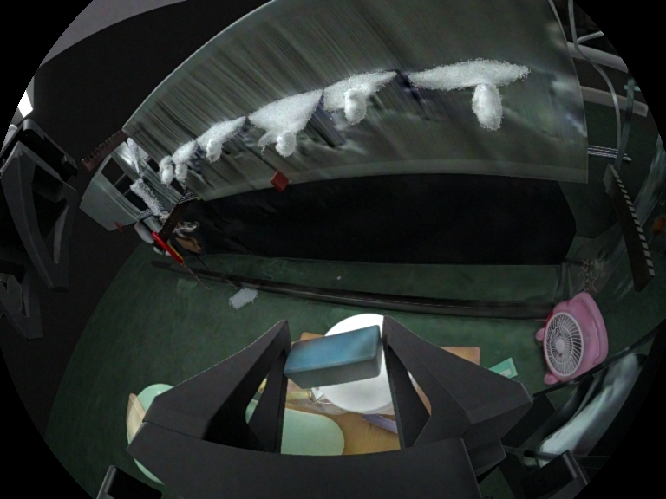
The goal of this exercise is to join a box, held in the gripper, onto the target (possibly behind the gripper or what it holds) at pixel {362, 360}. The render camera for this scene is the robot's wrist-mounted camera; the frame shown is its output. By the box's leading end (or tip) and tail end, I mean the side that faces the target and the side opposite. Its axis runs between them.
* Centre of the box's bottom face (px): (342, 369)
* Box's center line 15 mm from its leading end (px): (336, 358)
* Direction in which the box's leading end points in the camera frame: [0.23, 0.75, 0.62]
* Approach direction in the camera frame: [0.33, 0.64, 0.69]
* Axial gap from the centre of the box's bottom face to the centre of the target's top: 33.3 mm
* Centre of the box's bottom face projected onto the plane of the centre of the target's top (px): (358, 380)

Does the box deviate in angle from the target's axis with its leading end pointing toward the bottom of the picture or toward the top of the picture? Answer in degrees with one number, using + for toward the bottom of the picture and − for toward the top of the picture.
+7

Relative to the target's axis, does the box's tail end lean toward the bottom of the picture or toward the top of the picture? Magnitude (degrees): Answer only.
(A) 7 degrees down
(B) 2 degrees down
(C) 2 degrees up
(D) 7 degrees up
D

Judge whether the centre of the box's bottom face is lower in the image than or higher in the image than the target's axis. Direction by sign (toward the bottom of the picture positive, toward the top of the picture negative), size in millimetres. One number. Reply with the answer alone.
+14.0
